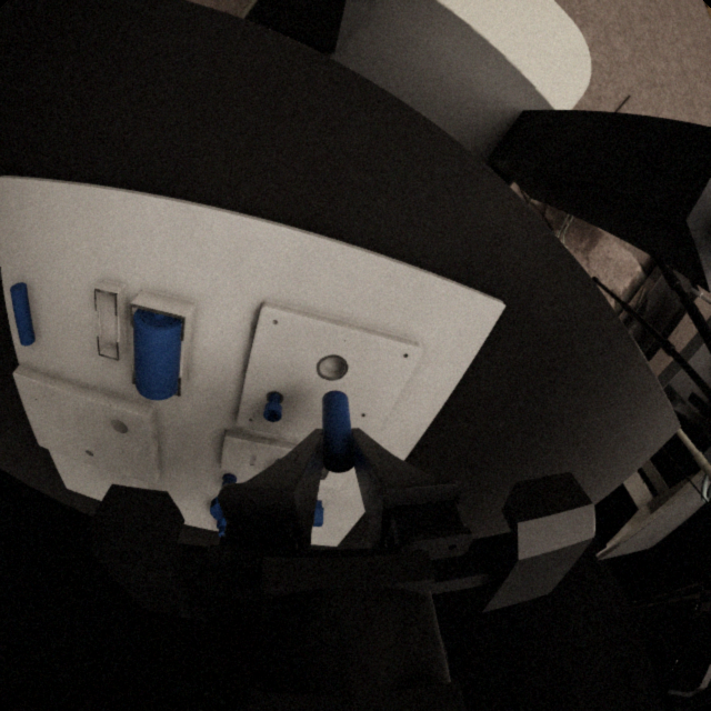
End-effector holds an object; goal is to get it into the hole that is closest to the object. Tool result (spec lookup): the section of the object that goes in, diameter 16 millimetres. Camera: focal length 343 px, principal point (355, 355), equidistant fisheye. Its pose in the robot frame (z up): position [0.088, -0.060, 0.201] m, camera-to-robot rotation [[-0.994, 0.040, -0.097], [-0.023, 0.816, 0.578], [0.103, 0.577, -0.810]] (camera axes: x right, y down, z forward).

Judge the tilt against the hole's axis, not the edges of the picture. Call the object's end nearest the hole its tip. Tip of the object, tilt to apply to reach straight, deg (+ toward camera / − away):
2°
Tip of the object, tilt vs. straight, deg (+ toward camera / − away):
-2°
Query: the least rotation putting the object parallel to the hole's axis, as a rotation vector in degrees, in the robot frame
[-2, -1, 0]
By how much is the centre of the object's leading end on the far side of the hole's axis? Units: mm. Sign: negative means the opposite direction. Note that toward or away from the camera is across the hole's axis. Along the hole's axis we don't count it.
0
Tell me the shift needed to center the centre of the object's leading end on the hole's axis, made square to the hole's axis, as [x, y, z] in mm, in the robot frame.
[0.2, 0.3, 0.0]
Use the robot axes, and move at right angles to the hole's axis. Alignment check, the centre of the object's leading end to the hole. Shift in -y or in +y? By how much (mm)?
0 mm
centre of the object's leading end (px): (335, 400)
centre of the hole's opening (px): (332, 368)
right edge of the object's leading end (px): (348, 399)
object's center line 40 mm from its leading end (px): (337, 450)
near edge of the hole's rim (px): (331, 357)
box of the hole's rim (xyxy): [319, 357, 344, 377]
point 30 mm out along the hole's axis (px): (334, 397)
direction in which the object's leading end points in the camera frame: [-0.08, -0.55, 0.83]
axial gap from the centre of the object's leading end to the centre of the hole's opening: 32 mm
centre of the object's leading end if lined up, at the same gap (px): (334, 400)
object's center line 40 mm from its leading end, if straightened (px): (339, 451)
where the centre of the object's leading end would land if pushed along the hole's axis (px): (332, 367)
